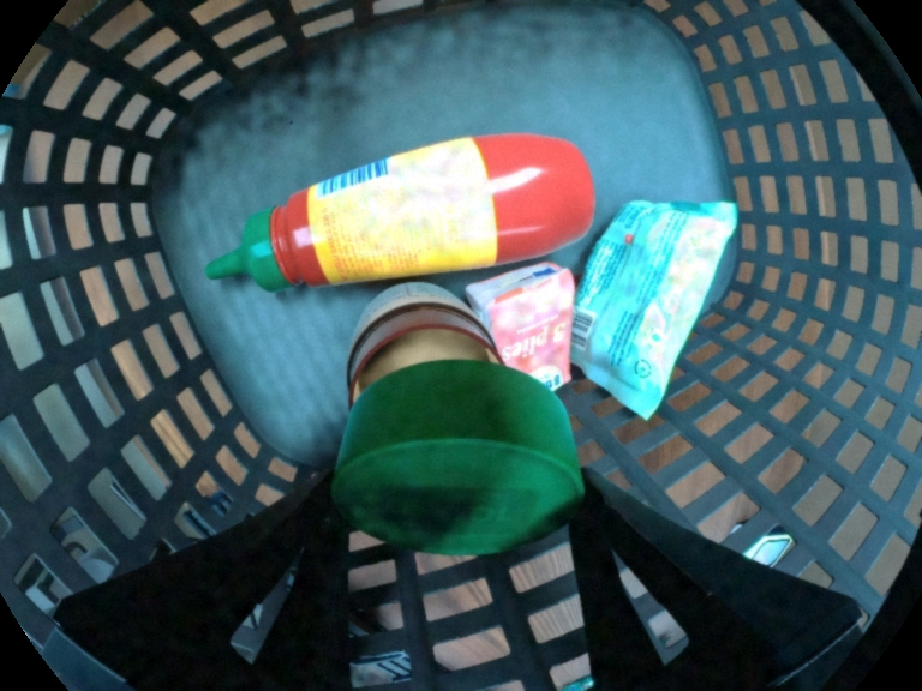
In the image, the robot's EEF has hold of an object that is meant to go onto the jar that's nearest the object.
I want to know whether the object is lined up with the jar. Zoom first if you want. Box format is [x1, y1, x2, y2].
[250, 250, 580, 580]
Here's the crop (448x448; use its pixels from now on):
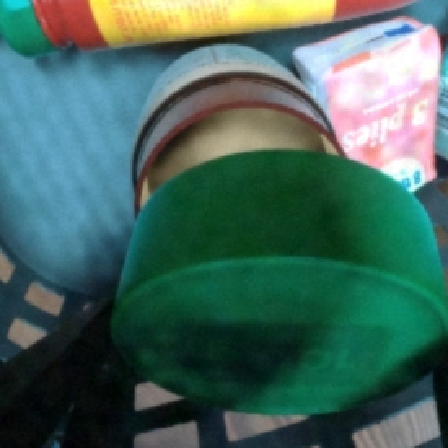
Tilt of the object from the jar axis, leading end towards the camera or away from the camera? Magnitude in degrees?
towards, 16 deg
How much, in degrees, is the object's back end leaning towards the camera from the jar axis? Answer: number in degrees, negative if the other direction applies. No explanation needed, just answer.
-16
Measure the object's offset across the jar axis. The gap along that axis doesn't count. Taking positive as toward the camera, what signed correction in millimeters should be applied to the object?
+3.5 mm
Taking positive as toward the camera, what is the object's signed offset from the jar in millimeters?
-3.5 mm
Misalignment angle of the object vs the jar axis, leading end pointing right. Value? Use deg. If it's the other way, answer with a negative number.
15
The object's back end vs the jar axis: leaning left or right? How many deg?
left, 15 deg
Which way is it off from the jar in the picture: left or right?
Right
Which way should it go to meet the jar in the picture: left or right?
Left
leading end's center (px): [283, 264]
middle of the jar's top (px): [247, 210]
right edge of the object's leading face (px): [433, 246]
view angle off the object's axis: 53 deg
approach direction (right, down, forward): [-0.20, -0.31, 0.93]
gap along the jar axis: 22.8 mm
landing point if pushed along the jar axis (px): [266, 217]
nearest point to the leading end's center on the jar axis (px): [260, 257]
